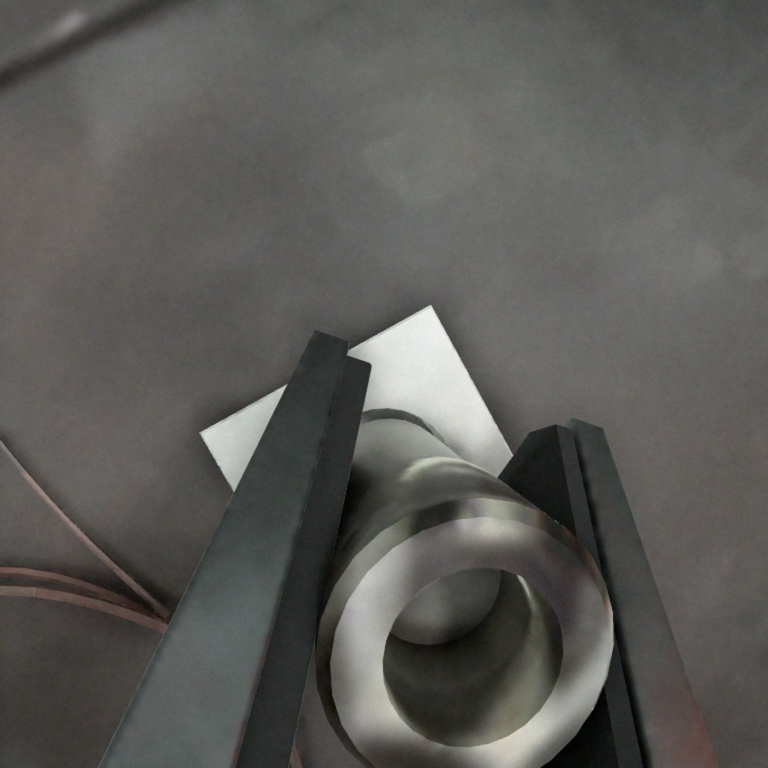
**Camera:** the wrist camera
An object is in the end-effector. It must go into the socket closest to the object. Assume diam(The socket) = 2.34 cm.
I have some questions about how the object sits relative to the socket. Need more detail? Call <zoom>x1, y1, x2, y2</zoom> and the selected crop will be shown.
<zoom>180, 340, 600, 760</zoom>
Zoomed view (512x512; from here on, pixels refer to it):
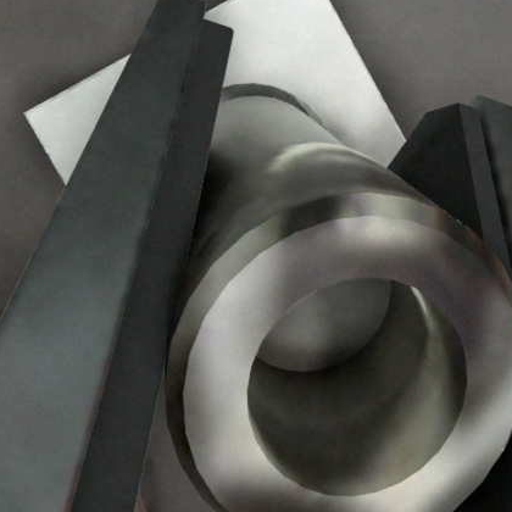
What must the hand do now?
Tilt the object's tail end 3° left and 3° up in the image, pivoting on its leading end. Then guide it straight in.
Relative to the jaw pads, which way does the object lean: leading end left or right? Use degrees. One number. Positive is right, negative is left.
0
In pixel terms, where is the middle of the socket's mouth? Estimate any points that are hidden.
(249, 172)
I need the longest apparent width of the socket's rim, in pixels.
180
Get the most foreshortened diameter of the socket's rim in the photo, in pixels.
175
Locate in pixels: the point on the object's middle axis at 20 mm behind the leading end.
(284, 230)
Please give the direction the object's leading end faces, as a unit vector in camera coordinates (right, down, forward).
[-0.14, -0.07, 0.99]
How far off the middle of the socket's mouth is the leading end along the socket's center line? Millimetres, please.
Can't tell exactly from nearly end-on: probably 0 to 7 mm. A look from the side would help.
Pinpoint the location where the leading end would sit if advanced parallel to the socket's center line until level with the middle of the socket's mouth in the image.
(252, 172)
